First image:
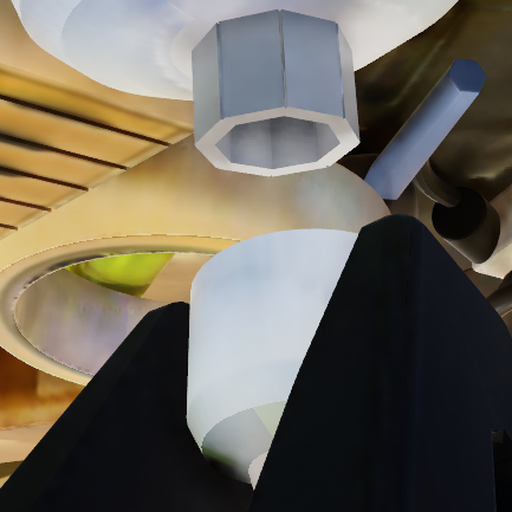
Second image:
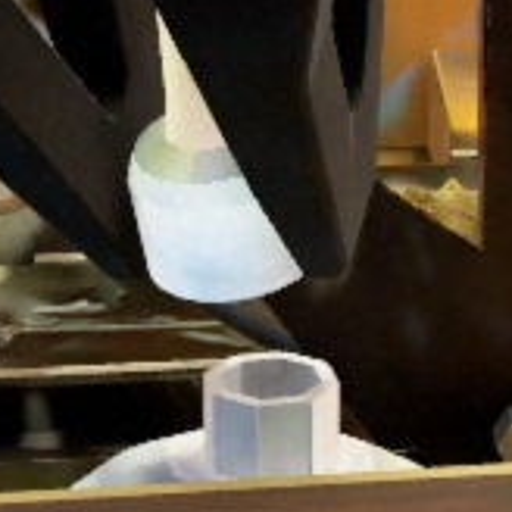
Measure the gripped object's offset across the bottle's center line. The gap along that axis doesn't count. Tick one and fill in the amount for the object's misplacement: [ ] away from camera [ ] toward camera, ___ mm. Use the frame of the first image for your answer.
Toward camera, 2 mm
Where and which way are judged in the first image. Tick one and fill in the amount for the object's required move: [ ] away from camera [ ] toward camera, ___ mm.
Away from camera, 2 mm
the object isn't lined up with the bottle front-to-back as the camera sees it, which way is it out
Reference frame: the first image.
forward, toward the camera
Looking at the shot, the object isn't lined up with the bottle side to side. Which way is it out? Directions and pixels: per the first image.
Right
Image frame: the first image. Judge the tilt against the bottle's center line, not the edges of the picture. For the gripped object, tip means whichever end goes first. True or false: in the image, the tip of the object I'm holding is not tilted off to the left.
True
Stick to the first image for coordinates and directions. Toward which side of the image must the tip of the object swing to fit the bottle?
Left
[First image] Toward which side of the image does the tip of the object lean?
Right
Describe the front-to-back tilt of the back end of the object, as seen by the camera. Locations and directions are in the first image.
Leaning toward the camera
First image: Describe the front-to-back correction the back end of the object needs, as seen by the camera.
Leaning away from the camera
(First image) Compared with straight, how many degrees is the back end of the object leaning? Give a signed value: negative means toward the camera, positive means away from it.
-14.6°
